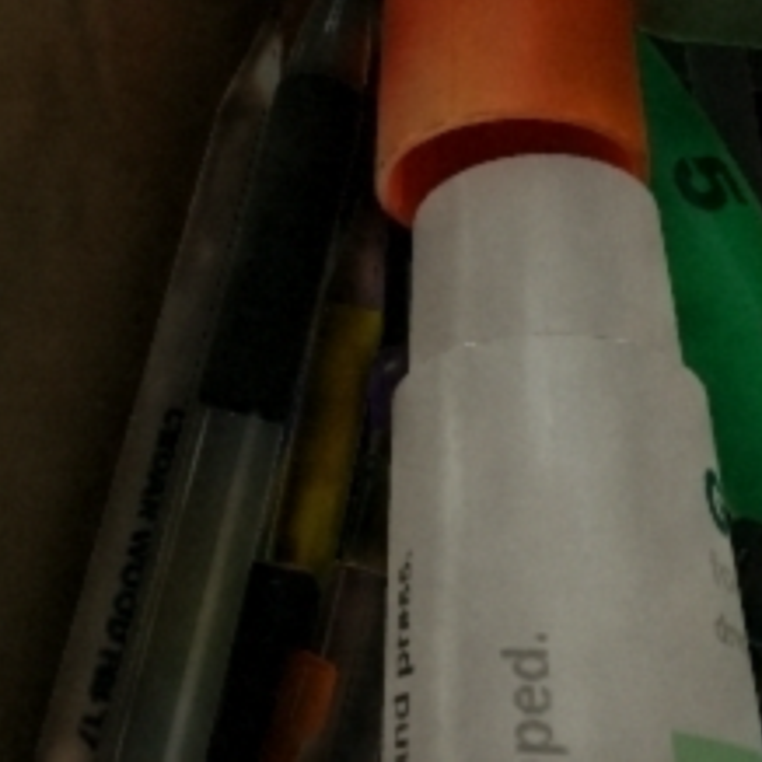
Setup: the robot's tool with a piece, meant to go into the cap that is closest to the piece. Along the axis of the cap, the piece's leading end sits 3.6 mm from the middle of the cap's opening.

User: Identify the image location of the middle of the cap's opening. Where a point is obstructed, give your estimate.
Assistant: (508, 188)

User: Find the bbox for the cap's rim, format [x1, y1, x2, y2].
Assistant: [387, 119, 636, 244]

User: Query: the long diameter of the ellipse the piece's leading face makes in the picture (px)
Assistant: 245 px

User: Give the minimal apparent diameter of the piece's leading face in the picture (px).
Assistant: 138 px

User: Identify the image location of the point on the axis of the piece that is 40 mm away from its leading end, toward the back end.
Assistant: (559, 653)

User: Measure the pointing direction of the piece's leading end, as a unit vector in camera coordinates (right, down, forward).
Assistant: [0.10, -0.83, 0.55]

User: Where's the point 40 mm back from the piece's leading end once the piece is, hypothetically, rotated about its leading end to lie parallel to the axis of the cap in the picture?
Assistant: (552, 663)

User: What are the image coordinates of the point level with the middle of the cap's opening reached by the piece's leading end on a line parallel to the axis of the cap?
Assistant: (530, 199)

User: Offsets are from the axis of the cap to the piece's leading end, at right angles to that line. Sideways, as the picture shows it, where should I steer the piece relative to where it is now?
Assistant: Further left

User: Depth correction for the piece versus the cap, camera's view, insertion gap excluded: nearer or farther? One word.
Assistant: nearer

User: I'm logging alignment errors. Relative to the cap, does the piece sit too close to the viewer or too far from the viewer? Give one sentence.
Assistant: It sits too far from the viewer.

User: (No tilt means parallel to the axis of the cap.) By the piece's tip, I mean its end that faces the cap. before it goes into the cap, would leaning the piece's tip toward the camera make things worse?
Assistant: no

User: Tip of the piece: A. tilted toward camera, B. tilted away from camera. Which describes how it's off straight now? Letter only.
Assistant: B
